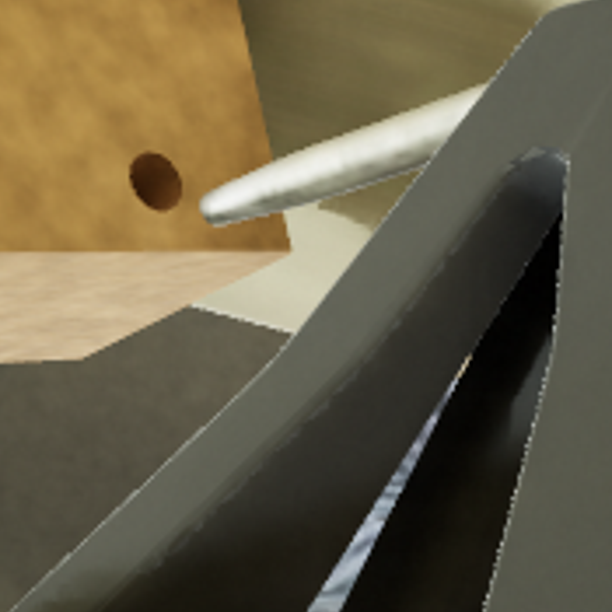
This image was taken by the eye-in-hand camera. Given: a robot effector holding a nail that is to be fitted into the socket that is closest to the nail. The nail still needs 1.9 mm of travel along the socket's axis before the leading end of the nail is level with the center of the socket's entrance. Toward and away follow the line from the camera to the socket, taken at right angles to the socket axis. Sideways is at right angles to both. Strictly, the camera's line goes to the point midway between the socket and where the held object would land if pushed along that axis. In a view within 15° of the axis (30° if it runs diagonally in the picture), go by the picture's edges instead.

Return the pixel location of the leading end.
(213, 208)
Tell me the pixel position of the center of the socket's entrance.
(156, 181)
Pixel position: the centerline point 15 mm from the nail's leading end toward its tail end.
(326, 169)
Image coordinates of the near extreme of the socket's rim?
(135, 193)
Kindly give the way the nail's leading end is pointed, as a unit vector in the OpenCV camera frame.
[-0.63, 0.23, 0.74]
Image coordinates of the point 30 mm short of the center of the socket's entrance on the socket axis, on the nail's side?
(374, 52)
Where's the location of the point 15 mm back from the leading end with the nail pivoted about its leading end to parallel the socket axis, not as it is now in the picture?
(319, 150)
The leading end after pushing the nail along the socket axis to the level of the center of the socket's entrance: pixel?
(201, 215)
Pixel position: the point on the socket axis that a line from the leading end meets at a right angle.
(168, 174)
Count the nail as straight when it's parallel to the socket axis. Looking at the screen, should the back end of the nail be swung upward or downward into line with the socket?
upward
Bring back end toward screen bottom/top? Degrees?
Toward screen top, 6.6°
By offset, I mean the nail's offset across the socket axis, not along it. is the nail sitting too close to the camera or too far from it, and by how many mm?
too far from the camera, 2.8 mm
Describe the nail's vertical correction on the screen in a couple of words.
Move it up
